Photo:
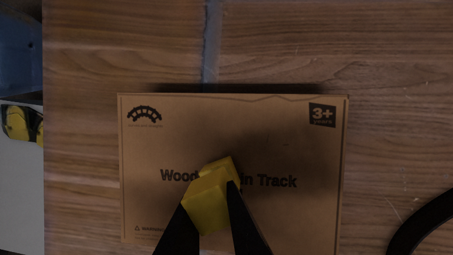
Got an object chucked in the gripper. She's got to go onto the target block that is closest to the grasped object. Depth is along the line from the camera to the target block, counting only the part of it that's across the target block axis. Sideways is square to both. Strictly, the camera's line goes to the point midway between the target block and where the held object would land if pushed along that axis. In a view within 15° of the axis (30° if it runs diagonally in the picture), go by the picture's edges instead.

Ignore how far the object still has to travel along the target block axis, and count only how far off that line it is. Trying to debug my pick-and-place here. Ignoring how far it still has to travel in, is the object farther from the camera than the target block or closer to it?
Closer
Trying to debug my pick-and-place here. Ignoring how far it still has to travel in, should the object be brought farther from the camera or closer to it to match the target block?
Farther
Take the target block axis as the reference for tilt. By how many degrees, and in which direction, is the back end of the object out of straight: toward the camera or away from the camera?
8.6°, away from the camera
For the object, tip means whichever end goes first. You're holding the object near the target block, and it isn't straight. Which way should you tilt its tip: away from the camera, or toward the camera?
away
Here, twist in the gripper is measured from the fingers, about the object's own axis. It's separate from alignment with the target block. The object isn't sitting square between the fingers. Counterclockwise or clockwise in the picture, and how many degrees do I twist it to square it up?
Clockwise, 6.0°
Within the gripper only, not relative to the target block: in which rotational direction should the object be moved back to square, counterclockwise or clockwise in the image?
Clockwise
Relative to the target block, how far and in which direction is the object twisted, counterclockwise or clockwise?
It's twisted 5.5° counterclockwise.
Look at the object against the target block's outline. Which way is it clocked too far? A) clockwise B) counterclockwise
B
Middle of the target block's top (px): (218, 182)
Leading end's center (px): (216, 189)
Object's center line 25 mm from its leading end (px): (209, 212)
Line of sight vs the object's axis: 31.5°
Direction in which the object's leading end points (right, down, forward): [0.11, -0.24, 0.96]
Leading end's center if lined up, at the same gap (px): (213, 194)
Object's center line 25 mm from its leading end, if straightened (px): (209, 205)
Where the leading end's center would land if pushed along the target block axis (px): (220, 178)
